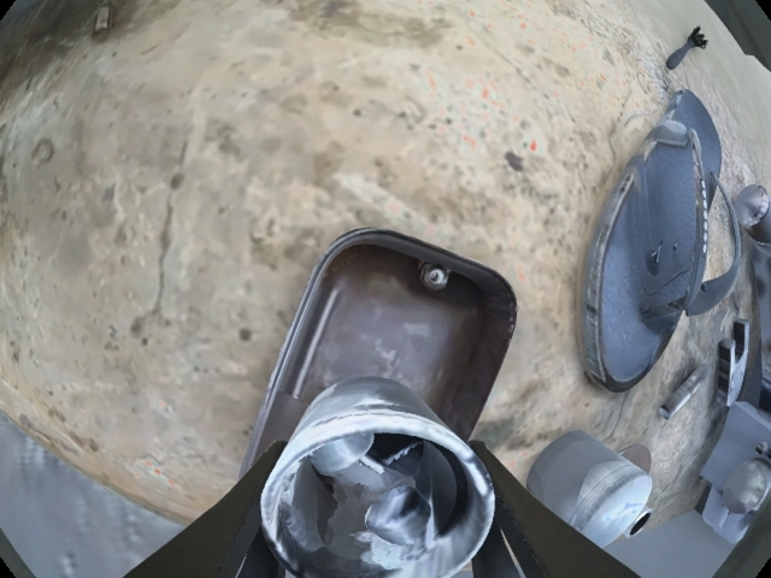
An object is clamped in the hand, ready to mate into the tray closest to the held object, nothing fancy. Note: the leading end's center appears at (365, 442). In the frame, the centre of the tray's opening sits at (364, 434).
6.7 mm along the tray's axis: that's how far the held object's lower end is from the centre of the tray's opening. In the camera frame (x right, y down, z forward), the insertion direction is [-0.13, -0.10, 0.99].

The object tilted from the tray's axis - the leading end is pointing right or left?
Right

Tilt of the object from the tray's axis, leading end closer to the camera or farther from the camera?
Farther

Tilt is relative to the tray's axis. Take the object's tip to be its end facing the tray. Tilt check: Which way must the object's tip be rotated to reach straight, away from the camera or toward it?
The tip must be rotated 11° toward the camera.
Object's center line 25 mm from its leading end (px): (362, 469)
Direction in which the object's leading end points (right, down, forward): [-0.02, 0.08, 1.00]
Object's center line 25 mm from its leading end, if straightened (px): (371, 479)
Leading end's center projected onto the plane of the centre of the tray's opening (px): (364, 433)
